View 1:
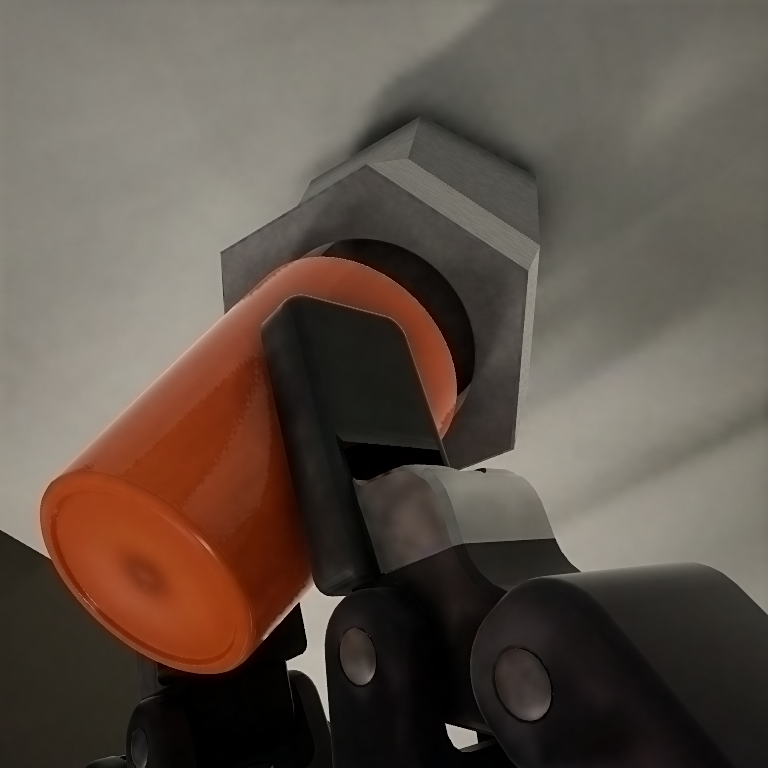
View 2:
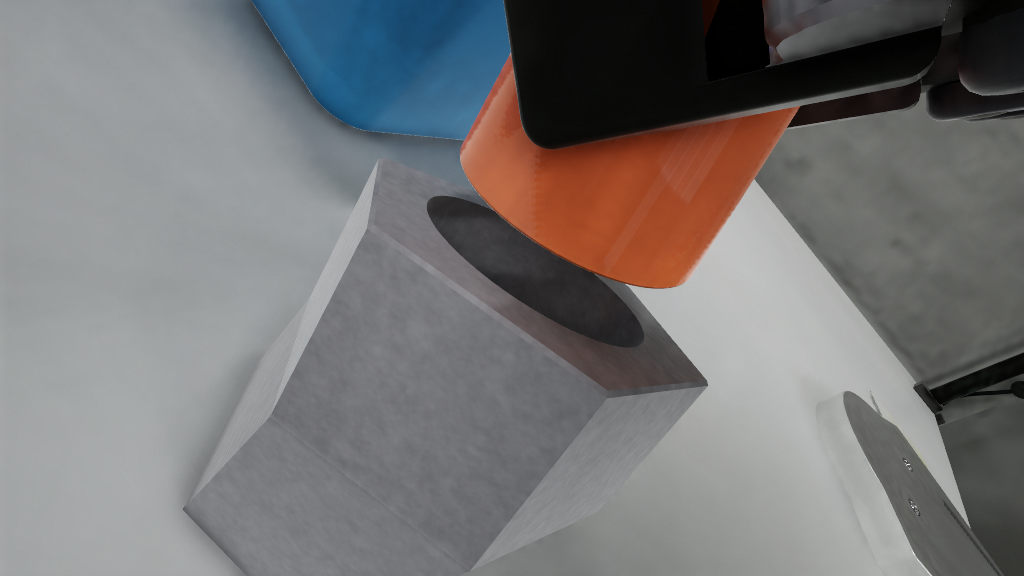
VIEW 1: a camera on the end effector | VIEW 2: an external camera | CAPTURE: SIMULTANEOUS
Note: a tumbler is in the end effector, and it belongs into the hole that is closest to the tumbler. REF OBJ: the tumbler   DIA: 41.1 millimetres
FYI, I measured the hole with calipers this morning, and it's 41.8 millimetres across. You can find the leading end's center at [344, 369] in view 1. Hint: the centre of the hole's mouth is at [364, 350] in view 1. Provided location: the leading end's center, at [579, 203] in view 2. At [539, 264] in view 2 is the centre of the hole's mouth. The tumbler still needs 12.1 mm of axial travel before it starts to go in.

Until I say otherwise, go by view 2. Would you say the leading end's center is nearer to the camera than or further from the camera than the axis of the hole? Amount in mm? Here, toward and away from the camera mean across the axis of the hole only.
0.1 mm further
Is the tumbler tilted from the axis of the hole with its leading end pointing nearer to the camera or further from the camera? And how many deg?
14 deg further
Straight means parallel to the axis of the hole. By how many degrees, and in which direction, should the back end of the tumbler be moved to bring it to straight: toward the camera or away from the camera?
14°, away from the camera
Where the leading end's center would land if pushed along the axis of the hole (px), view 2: [539, 264]
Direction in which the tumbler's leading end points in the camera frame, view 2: [-0.41, 0.74, 0.53]
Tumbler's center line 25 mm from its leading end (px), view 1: [267, 449]
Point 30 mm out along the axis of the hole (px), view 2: [647, 101]
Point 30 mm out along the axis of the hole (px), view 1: [306, 406]
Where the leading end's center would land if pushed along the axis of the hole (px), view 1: [364, 350]
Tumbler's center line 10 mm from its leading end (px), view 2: [611, 148]
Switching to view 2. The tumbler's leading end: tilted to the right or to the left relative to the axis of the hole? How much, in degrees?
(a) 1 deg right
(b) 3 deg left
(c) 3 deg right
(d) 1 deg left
c
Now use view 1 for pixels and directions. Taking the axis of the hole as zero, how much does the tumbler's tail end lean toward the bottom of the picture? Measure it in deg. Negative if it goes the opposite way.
11
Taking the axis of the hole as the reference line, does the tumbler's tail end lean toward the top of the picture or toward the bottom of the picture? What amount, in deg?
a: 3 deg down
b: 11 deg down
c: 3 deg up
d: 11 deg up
b
